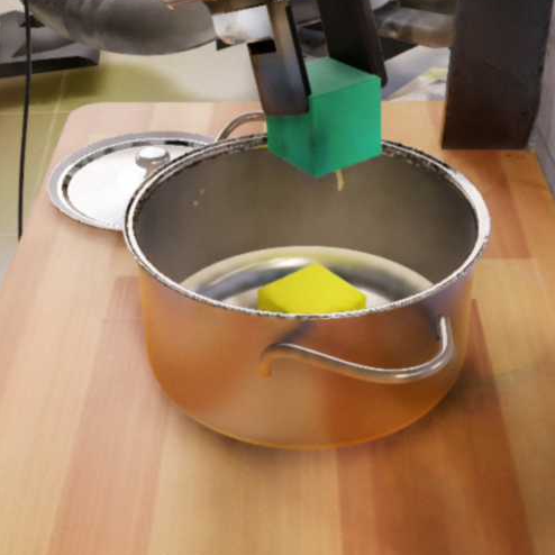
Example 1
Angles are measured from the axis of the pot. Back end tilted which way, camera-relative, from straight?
Away from the camera.
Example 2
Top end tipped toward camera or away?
away
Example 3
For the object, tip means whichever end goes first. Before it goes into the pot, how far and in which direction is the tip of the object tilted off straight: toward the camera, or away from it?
2° toward the camera
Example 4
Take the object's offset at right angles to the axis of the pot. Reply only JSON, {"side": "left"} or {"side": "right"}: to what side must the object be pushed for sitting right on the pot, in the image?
{"side": "left"}
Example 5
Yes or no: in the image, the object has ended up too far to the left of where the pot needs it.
No
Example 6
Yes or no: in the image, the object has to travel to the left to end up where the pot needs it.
Yes
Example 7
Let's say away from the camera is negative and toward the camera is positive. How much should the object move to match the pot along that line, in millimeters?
+5.1 mm
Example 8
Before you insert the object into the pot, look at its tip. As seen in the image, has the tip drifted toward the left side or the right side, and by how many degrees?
The right side, 2 degrees
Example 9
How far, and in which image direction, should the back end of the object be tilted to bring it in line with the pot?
2° to the right
